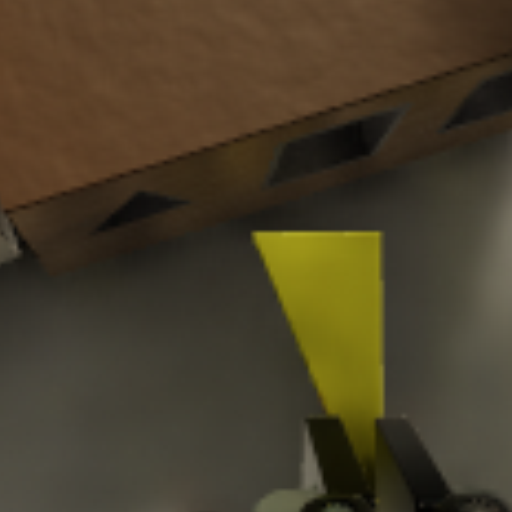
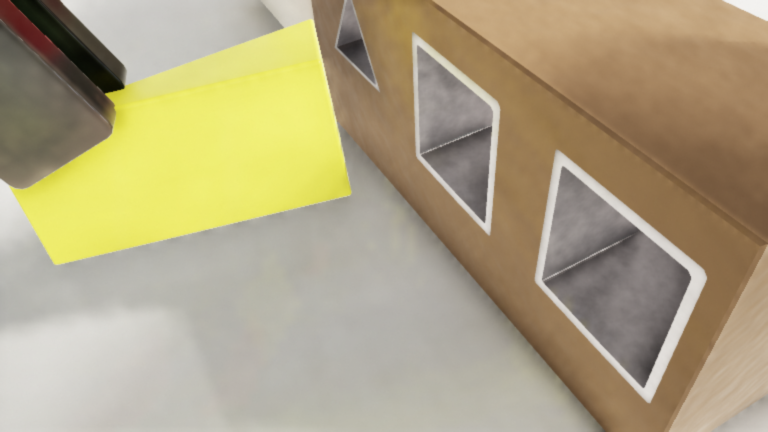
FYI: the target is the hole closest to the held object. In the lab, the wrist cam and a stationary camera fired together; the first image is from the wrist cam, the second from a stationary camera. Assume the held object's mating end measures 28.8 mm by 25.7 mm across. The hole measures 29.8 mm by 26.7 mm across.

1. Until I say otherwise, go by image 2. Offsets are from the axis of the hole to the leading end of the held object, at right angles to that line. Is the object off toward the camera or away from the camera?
away from the camera

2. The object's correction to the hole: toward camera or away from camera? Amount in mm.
Toward camera, 3.8 mm.

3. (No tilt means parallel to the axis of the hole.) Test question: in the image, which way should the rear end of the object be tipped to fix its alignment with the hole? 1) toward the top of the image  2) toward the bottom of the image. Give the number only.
2

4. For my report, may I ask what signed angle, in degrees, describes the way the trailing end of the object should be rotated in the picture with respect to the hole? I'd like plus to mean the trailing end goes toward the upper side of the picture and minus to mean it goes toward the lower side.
-8°

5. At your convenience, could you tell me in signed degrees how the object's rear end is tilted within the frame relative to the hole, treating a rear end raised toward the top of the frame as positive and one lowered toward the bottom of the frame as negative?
+8°

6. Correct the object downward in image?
Yes

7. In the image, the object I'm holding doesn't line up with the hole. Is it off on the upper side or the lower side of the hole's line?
upper

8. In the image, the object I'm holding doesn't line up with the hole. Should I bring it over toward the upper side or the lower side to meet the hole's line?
lower

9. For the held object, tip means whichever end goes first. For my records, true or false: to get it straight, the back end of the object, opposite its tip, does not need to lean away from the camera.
True
